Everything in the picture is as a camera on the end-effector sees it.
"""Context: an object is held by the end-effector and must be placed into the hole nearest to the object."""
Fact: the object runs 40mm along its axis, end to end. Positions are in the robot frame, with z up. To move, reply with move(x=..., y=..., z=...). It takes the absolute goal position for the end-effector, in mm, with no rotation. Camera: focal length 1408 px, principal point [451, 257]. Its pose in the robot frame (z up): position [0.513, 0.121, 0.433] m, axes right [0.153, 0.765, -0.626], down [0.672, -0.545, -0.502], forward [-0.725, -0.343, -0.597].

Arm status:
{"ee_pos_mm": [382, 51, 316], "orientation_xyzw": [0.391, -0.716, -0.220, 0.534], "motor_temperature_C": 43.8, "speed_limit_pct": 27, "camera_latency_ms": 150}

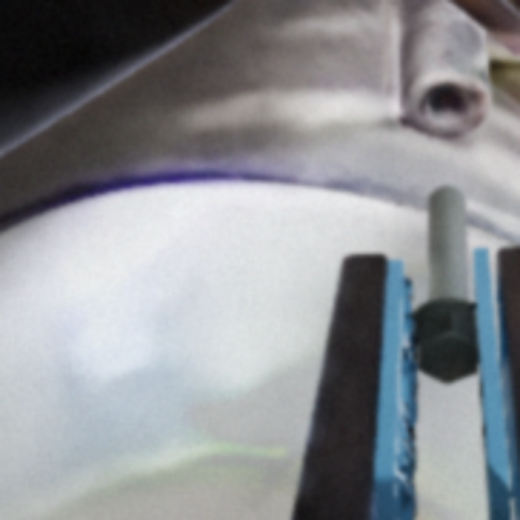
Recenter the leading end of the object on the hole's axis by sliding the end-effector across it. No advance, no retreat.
move(x=382, y=53, z=318)
